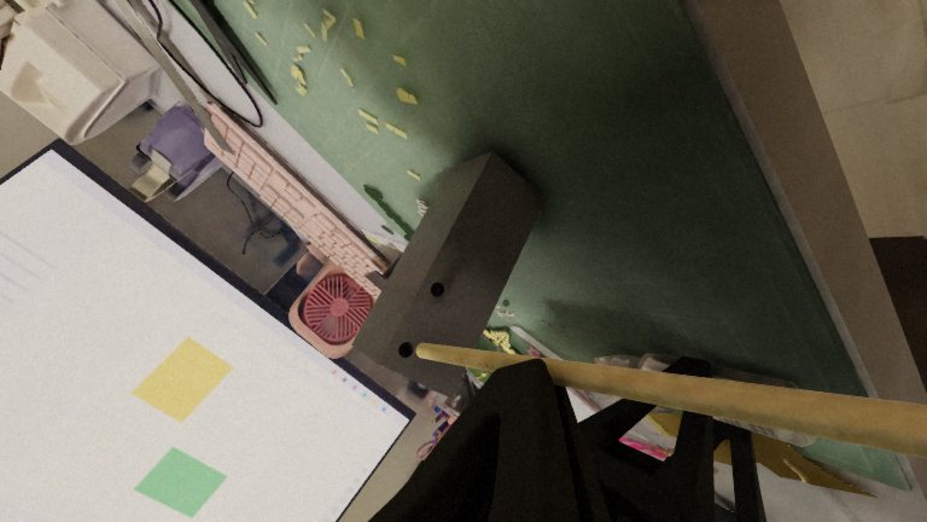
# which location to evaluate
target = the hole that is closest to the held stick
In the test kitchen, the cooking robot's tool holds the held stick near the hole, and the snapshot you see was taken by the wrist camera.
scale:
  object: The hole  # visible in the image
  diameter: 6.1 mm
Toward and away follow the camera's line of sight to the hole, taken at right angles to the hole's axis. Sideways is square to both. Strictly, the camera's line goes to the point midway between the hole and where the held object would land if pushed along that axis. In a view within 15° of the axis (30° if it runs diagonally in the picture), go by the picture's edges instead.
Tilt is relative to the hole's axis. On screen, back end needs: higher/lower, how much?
Lower, 7.0°
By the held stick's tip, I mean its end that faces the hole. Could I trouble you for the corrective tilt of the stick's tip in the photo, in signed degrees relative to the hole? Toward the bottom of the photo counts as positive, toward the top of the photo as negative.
-7.0°
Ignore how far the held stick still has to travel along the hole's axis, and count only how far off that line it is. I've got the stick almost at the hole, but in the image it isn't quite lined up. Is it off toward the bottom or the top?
top
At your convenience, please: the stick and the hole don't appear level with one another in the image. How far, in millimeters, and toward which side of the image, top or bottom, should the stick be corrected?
Toward the bottom, 2.5 mm
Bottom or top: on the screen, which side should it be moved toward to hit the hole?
bottom
